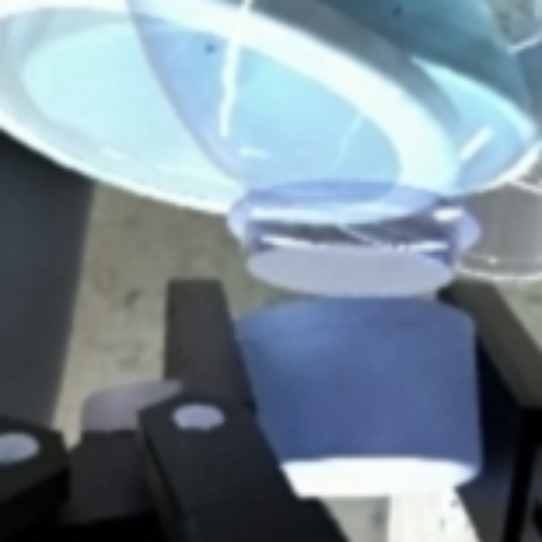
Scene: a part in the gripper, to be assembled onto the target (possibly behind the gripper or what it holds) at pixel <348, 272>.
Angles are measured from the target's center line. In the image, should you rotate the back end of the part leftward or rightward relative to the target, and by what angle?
Leftward, 6°
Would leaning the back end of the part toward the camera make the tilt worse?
Yes
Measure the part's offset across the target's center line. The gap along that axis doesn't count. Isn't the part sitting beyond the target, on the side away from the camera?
Yes
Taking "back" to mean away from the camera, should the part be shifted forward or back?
forward
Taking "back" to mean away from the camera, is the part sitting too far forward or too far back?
too far back
